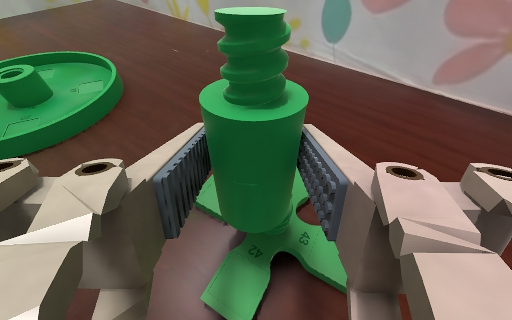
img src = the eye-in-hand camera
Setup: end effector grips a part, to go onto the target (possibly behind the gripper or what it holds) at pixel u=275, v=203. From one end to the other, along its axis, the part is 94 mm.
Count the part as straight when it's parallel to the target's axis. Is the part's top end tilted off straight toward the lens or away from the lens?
Away from the lens, 8 degrees.

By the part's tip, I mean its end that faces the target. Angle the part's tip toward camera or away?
away

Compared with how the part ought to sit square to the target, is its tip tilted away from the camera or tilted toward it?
Toward it

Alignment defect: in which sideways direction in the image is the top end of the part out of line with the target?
Left

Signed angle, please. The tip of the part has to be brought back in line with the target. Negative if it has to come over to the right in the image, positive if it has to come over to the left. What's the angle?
2°

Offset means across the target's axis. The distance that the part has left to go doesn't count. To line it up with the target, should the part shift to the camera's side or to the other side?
the other side

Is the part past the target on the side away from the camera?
No

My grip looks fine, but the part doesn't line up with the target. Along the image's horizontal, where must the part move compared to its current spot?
To the right of it.

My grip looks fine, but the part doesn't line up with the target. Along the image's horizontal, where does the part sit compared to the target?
To the left of it.
